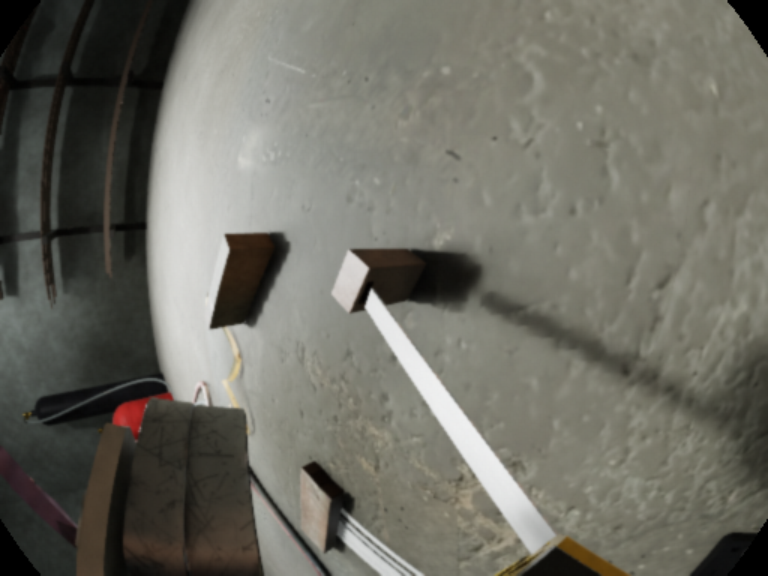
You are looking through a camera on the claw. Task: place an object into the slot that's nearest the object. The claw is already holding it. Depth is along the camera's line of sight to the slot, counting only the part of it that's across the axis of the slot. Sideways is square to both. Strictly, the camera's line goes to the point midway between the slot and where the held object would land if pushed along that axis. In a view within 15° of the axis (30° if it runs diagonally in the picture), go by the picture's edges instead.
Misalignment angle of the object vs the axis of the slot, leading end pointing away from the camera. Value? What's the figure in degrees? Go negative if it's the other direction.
24

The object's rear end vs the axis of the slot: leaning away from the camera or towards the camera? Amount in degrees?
24 degrees towards

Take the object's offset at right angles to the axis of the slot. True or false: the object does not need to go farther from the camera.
False

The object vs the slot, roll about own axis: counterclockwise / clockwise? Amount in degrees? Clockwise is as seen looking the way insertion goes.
Unclear from this view: somewhere between 26 degrees clockwise and 6 degrees counterclockwise. I'd look again from closer, or from another side.

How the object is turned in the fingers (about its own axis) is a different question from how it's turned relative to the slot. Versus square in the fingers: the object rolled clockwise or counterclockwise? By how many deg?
Hard to tell from this view: probably between 26 degrees clockwise and 7 degrees counterclockwise. I'd look again from closer, or from another side.

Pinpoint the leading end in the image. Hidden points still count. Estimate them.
(369, 298)

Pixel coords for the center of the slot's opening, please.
(366, 292)

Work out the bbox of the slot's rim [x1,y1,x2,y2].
[357, 281, 374, 304]

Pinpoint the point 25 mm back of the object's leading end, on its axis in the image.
(383, 319)

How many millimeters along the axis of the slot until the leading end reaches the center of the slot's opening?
8.5 mm

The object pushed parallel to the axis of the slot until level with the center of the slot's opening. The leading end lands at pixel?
(361, 290)
